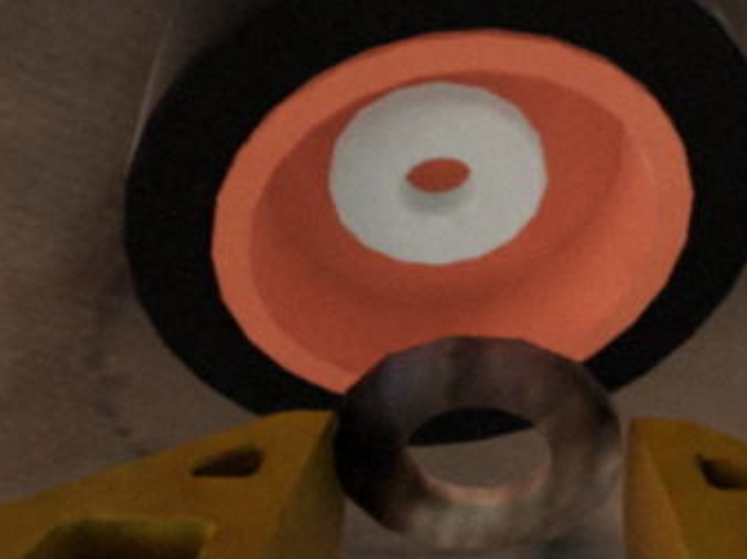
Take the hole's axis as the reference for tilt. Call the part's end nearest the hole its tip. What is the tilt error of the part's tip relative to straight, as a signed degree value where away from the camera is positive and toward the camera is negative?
+6.7°
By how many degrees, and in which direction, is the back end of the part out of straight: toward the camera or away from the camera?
6.7°, toward the camera
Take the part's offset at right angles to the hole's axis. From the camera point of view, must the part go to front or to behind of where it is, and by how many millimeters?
To front, 3.5 mm
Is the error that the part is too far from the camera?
Yes
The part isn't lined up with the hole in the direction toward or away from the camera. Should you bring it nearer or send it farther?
Nearer
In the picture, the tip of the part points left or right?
right
